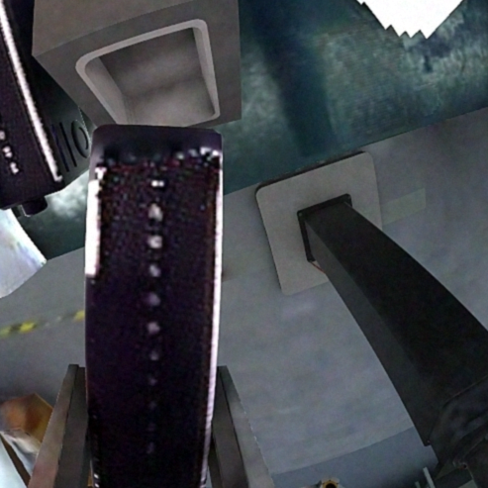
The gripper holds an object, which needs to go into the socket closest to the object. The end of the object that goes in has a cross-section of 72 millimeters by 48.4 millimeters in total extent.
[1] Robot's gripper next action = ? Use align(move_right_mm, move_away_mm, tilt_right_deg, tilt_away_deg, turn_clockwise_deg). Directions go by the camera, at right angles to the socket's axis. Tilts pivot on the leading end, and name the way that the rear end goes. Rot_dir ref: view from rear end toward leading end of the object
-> align(9.0, -8.2, 14, -8, -16)
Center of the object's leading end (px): [153, 151]
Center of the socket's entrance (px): [159, 92]
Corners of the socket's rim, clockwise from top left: [78, 64], [200, 24], [215, 115], [133, 138]
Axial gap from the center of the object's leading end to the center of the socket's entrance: 26 mm
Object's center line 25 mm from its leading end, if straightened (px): [164, 202]
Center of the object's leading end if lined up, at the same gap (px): [171, 139]
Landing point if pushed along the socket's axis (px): [143, 105]
